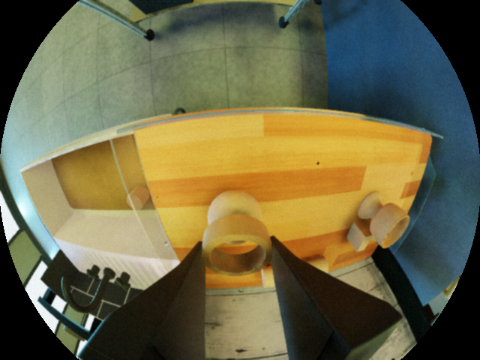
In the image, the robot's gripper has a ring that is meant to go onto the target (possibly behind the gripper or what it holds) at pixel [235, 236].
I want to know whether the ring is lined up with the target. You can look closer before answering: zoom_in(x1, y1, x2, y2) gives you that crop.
zoom_in(180, 190, 290, 300)
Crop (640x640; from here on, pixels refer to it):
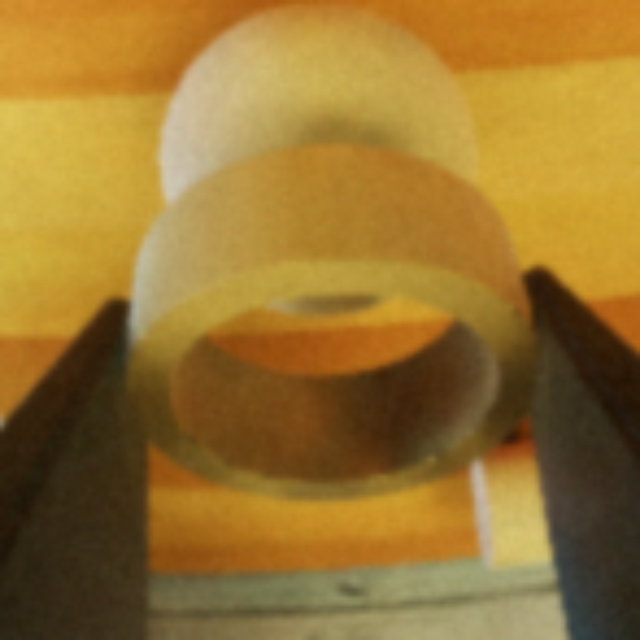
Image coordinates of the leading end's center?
(327, 287)
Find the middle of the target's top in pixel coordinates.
(325, 272)
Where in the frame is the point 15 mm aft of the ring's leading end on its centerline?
(334, 398)
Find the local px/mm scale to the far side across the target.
6.0
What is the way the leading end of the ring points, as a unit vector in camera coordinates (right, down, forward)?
[-0.07, -0.46, 0.89]
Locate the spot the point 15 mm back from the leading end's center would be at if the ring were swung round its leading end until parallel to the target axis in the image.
(333, 397)
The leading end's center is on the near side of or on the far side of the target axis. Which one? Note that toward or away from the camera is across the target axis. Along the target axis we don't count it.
Near side
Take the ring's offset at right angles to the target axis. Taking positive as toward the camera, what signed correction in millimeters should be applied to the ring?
-2.1 mm
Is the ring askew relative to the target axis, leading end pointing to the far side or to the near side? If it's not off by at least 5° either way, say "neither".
neither
